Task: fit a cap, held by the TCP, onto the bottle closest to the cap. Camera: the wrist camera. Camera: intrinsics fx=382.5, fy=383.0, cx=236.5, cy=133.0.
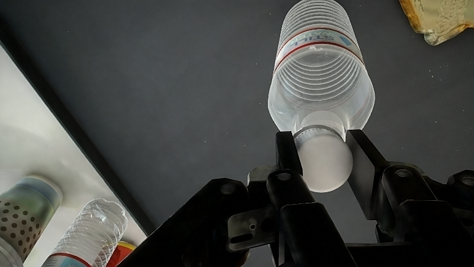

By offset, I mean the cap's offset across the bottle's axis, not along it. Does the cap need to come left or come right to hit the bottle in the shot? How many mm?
Right, 3.4 mm
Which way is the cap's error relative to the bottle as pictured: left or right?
Left
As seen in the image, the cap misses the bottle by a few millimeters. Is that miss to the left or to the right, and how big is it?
To the left, 3.4 mm
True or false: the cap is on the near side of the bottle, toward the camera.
True
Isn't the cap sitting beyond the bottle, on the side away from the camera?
No
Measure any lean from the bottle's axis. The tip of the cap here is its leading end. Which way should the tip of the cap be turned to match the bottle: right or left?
Right
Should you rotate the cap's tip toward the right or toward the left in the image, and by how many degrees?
Toward the right, 10°
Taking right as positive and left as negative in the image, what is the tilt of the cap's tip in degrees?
-10°
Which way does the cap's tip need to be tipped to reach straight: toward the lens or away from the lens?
Toward the lens, by 18°.
